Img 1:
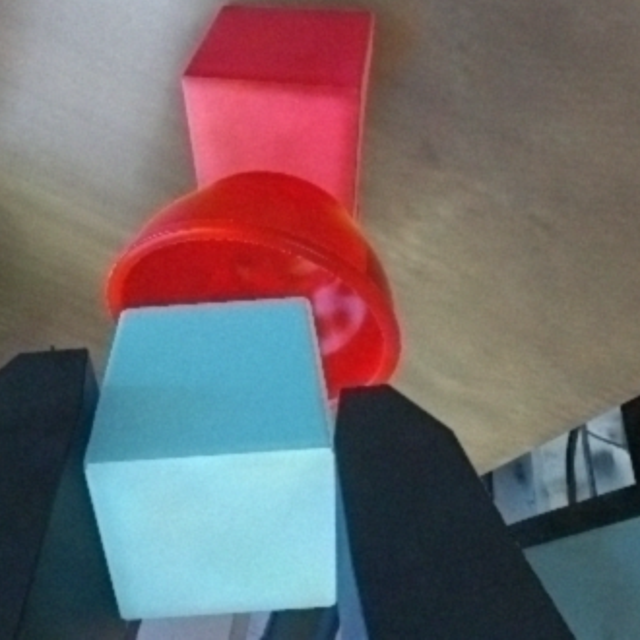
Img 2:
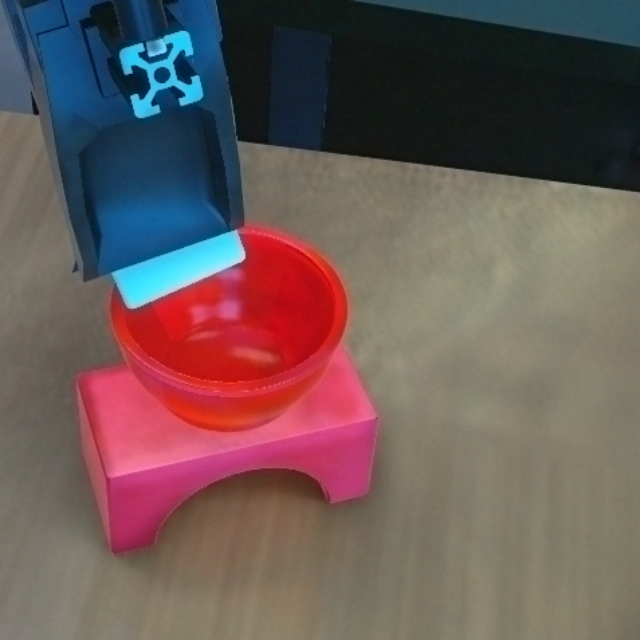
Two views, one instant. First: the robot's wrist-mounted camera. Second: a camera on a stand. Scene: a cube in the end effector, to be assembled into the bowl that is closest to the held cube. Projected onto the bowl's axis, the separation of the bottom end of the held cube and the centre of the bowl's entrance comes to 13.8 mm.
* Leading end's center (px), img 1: (223, 373)
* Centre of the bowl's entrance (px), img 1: (247, 334)
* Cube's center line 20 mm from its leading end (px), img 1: (220, 513)
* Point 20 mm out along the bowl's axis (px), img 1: (213, 457)
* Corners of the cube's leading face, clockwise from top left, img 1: (121, 304), (309, 292), (313, 434), (146, 445)
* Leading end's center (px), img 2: (174, 258)
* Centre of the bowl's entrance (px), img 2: (229, 301)
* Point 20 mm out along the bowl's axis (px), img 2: (231, 226)
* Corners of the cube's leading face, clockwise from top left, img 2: (105, 256), (216, 208), (248, 260), (129, 313)
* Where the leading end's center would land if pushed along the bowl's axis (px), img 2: (175, 309)
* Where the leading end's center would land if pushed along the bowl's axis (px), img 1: (247, 290)
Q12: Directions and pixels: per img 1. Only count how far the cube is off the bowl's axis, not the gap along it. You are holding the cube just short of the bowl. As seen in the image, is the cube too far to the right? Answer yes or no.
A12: No
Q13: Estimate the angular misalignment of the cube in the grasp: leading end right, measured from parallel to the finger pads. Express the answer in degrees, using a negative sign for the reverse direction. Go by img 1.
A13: 0
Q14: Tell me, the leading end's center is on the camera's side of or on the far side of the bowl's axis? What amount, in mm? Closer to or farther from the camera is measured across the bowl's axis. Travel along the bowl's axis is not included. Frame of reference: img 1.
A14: Camera's side, 11 mm
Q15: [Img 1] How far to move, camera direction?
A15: 11 mm away from the camera.
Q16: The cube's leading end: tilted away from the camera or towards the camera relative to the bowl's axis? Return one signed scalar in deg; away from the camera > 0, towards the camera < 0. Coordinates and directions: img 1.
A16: 19
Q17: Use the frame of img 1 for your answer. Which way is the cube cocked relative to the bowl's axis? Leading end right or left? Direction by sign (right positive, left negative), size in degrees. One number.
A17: -11
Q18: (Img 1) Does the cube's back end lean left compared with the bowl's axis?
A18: No
